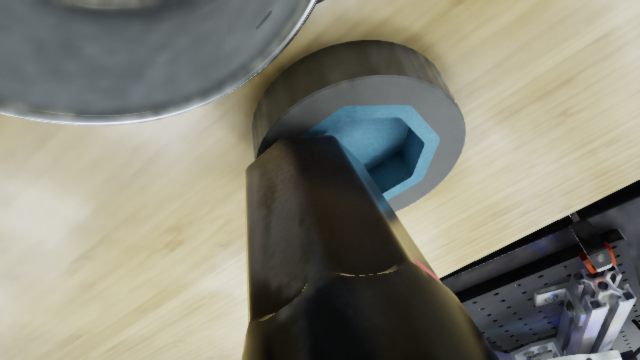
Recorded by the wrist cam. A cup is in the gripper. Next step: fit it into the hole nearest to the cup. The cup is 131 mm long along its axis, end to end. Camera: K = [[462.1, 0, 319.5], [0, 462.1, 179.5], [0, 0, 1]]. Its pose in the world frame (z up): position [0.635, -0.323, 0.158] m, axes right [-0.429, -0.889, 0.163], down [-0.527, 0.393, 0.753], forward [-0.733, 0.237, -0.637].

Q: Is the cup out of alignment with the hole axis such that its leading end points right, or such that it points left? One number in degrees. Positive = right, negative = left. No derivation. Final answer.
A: -6
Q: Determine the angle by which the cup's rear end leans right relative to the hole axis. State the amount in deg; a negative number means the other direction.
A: 6
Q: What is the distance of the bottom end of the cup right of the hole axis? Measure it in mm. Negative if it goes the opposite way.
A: -28
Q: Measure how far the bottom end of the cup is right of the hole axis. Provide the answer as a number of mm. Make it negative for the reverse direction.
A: -28
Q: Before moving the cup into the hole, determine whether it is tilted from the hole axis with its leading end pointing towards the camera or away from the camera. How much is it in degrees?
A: 9 degrees away
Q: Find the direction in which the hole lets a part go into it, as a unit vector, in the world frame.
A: [0.00, 0.00, -1.00]
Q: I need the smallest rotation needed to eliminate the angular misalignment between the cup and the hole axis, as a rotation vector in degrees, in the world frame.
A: [-8, -7, 0]
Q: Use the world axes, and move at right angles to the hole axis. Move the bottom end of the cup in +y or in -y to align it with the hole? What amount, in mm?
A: 25 mm -y
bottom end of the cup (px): (302, 182)
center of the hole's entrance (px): (362, 163)
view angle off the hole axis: 50 degrees
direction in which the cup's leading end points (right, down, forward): [-0.23, -0.62, 0.75]
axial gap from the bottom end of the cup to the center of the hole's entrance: 7 mm
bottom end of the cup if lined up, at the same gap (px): (365, 174)
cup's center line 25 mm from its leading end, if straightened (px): (311, 230)
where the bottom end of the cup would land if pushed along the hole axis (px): (300, 171)
